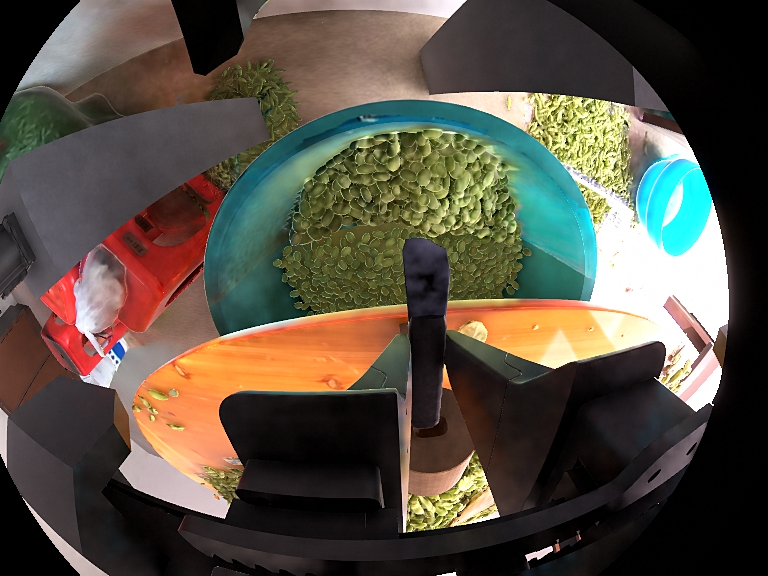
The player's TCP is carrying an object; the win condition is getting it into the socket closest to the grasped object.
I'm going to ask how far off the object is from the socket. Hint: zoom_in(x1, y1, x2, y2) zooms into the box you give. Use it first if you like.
zoom_in(360, 340, 480, 460)
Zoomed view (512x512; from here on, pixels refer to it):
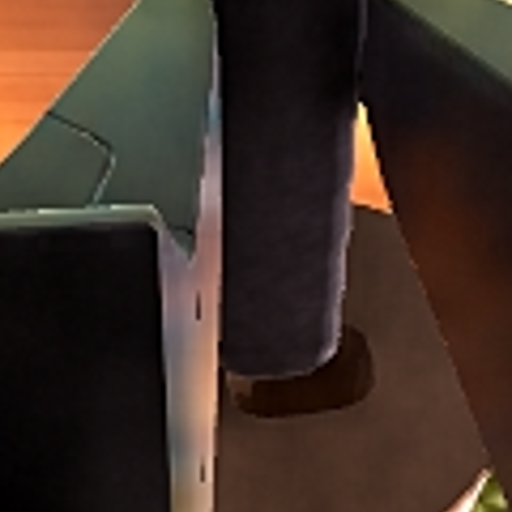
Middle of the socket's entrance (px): (300, 369)
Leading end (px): (272, 364)
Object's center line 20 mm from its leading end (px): (279, 242)
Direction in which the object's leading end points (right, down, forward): [0.05, 0.91, 0.40]
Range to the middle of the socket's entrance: 14.6 cm
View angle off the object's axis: 39 degrees
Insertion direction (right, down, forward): [0.09, 0.79, 0.60]
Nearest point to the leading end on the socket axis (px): (301, 360)
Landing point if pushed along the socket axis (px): (272, 373)
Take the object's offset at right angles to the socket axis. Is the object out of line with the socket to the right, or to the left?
left
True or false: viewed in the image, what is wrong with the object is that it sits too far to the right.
False
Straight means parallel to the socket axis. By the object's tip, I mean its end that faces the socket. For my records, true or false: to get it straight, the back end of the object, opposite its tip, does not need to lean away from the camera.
True
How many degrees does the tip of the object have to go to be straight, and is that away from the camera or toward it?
14°, away from the camera
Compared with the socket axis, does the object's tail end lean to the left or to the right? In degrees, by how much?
0 degrees
